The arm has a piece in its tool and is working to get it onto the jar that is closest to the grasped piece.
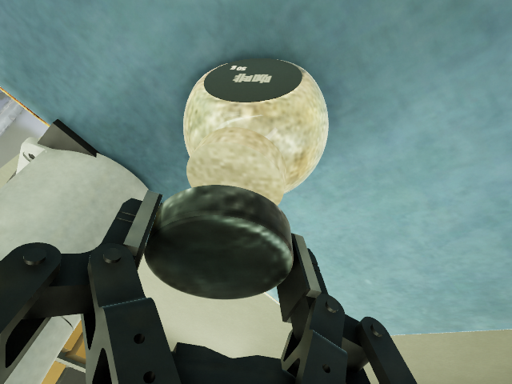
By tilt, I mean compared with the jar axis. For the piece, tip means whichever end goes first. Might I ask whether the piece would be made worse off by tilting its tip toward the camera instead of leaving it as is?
No

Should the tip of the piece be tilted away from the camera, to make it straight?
No

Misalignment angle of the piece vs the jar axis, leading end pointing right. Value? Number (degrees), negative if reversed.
-11

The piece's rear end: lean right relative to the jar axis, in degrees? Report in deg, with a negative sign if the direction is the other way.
+11

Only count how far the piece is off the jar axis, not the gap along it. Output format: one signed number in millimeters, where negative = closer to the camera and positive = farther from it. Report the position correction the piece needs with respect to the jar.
-3

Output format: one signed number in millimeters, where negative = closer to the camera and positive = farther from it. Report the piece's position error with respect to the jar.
3

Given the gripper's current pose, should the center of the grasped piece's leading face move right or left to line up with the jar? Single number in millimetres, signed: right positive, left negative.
-4

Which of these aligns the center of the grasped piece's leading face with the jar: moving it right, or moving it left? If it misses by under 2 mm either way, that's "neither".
Left
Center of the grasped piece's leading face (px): (222, 235)
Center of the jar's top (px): (234, 183)
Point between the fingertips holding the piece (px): (223, 229)
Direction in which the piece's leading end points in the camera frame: [0.00, -0.68, 0.73]
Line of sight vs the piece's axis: 52°
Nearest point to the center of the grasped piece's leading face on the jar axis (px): (216, 228)
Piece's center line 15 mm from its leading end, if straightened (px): (212, 262)
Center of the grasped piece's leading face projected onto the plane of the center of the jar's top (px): (239, 190)
